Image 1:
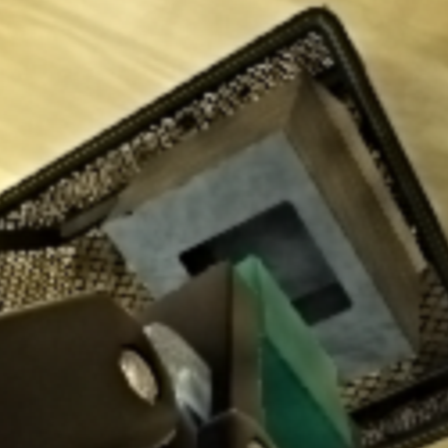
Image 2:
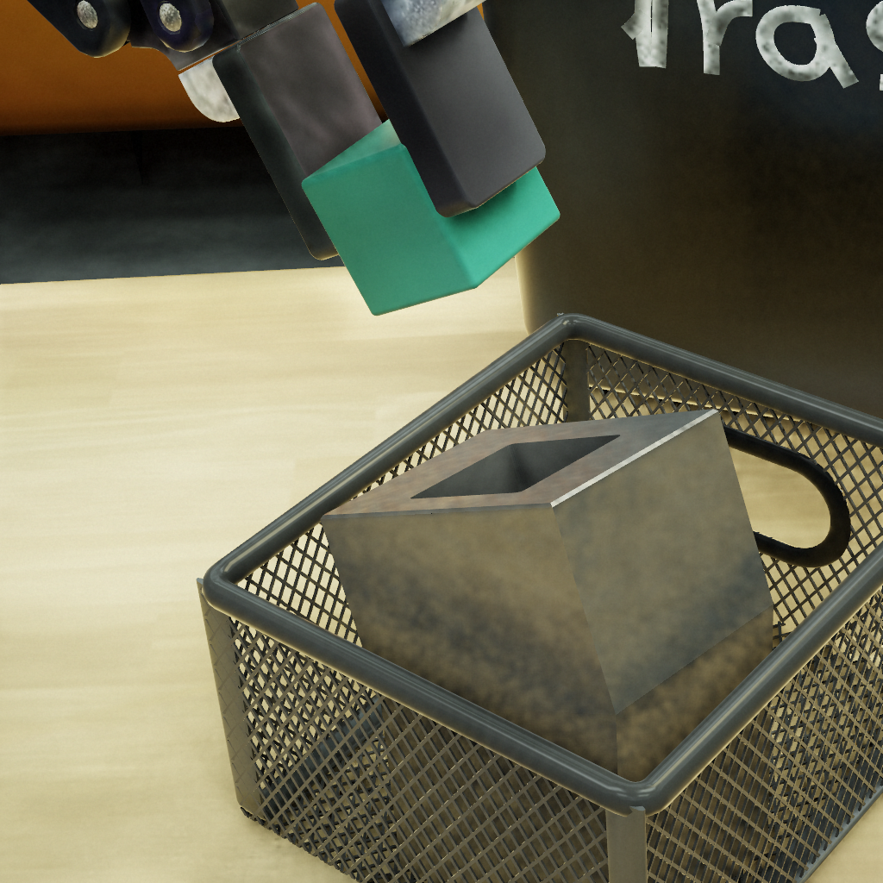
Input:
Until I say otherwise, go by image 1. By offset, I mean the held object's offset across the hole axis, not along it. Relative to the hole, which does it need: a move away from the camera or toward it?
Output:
away
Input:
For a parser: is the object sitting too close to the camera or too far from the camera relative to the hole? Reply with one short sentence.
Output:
It is too close to the camera.
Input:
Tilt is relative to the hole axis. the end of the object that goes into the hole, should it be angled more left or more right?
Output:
right
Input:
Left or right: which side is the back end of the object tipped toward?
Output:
Right
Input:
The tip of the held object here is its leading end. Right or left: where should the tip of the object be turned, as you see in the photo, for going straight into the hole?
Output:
right
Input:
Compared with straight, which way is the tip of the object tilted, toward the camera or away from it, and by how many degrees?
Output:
Away from the camera, 5°
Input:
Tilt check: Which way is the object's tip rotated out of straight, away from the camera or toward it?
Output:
The tip is rotated 5° away from the camera.
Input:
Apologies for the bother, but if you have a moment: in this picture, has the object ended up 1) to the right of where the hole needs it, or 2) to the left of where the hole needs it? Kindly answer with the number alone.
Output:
2
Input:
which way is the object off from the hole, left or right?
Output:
left
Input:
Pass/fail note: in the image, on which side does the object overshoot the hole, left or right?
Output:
Left
